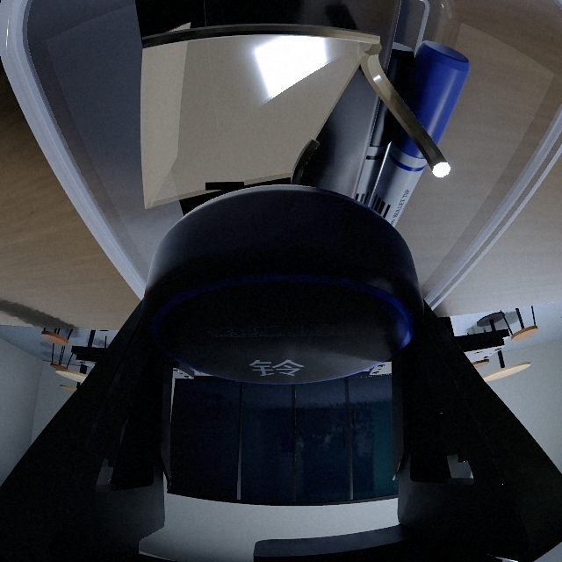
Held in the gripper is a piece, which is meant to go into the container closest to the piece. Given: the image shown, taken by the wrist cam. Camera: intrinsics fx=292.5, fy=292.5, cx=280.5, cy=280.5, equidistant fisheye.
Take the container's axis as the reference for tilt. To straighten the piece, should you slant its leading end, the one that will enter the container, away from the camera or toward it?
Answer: toward

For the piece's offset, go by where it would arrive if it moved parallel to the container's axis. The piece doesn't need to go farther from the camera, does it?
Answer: Yes, it does.

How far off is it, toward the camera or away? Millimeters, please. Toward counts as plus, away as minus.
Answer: +1.6 mm

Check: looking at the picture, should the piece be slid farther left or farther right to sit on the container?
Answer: Farther right

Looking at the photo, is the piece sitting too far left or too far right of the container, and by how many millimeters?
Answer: Too far left, 5.1 mm
